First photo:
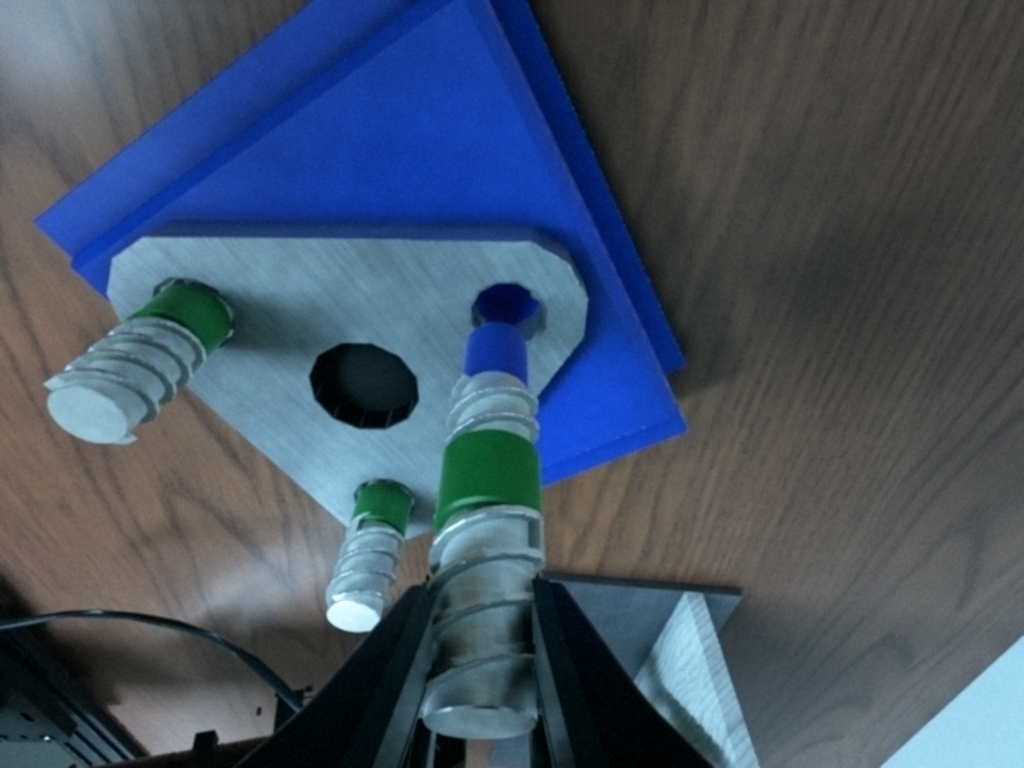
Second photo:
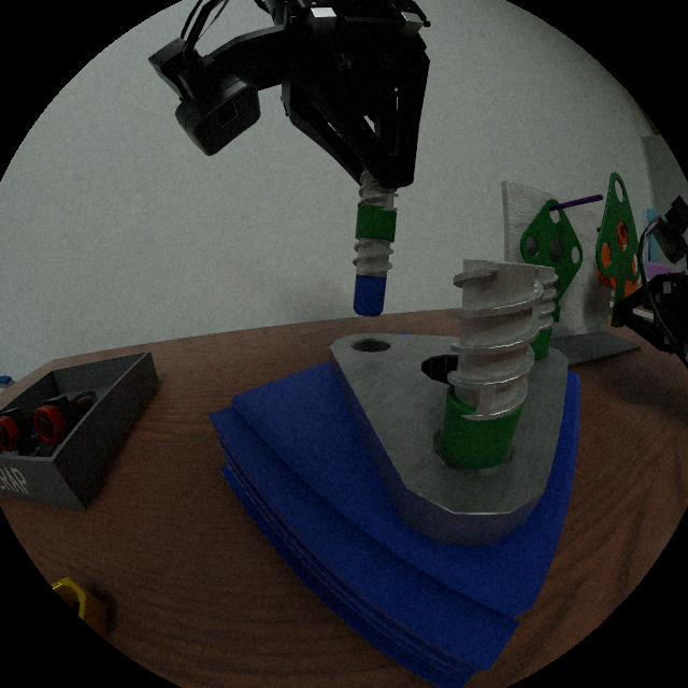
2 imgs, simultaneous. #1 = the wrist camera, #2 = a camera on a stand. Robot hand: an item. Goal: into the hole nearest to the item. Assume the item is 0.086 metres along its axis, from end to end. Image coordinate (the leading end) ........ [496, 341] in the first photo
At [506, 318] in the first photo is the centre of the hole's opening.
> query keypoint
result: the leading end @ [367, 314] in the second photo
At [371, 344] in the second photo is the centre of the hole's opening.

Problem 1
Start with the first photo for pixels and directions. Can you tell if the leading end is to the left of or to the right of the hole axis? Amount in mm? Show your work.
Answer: Leading end at [496, 341], hole at [506, 318]
Gap along the axis ≈ 17.9 mm
Pushed straight in, it lands at [498, 309]
Its miss has a component of 8.9 px left
Scale that way ≈ 3.46 px/mm
Offset = 8.9 / 3.46 = 2.6 mm
=> 2.6 mm left

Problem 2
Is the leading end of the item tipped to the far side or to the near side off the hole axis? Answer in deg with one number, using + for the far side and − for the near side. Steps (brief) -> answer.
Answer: If it were straight, the item would be seen about 31° from end-on
It's seen about 39° from end-on
Its back end leans 39 - 31 = 8° to the far side, so its leading end points to the near side
=> -8

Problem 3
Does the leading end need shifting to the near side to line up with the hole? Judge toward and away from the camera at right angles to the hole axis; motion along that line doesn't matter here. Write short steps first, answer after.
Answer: The first photo: leading end at [496, 341], hole at [506, 318]
The second photo: leading end at [367, 314], hole at [371, 344]
Let g be the gap along the axis, d the offset away from the first photo's camera, and s the offset to the right in the first photo
s ≈ -2.6 mm
In the first photo it looks 6.0 mm out along the axis: 0.47 g + 0.88 d + 0.02 s = 6.0
In the second photo it looks 15.9 mm out along the axis: 0.95 g + 0.09 d + 0.31 s = 15.9
Solving: g = 17.8 mm, d = -2.6 mm
=> No
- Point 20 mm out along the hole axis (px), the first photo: [506, 354]
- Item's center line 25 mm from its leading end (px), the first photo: [493, 411]
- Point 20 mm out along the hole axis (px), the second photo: [371, 309]
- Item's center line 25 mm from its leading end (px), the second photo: [372, 266]
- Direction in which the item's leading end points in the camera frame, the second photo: [-0.08, 0.95, 0.29]
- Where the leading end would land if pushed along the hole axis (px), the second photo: [368, 346]
